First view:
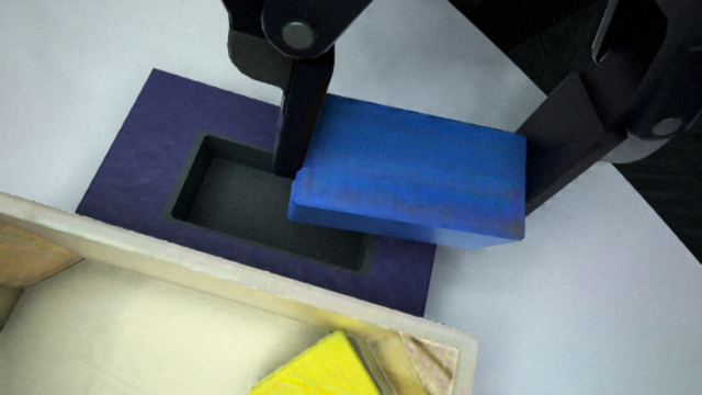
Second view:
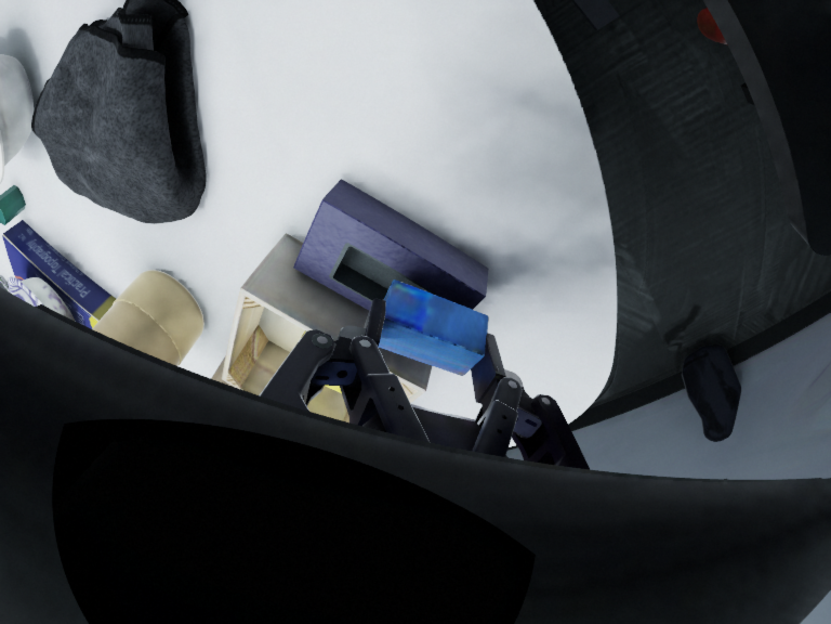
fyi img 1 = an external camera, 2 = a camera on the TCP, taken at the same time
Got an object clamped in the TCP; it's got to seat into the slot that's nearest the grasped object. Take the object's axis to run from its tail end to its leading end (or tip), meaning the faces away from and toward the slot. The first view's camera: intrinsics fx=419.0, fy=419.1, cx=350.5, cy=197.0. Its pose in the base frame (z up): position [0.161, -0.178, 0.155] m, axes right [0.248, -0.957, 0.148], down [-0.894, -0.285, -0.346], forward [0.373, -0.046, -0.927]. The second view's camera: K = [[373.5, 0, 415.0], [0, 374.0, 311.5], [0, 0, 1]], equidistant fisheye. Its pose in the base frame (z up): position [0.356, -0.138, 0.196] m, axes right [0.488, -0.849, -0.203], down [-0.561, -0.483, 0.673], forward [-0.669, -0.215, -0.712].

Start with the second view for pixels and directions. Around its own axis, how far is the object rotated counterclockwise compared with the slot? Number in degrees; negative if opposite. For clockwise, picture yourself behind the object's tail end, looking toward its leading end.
9

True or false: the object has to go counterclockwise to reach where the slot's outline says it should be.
False.

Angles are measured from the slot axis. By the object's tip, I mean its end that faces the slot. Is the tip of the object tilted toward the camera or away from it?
toward

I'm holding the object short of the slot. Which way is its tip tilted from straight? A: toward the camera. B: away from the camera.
A

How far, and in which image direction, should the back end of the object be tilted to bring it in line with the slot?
3° to the left

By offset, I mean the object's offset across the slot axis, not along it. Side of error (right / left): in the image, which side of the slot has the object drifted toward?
Right

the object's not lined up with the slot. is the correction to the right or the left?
to the left
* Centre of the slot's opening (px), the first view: (280, 200)
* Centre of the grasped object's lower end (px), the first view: (388, 190)
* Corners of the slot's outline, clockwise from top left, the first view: (205, 133), (381, 186), (360, 272), (168, 216)
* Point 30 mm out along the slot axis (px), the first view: (279, 160)
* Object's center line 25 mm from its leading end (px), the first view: (416, 168)
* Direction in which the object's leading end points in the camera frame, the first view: [-0.20, 0.20, 0.96]
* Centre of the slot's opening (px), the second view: (383, 286)
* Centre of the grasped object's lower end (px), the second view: (433, 310)
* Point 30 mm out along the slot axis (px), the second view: (369, 321)
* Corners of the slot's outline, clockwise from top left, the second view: (349, 245), (437, 296), (413, 323), (331, 277)
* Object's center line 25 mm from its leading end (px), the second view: (426, 346)
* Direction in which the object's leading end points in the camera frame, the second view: [0.19, -0.78, 0.60]
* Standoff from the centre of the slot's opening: 8.0 mm
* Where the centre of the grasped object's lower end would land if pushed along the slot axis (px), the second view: (436, 302)
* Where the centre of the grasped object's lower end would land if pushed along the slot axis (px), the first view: (382, 198)
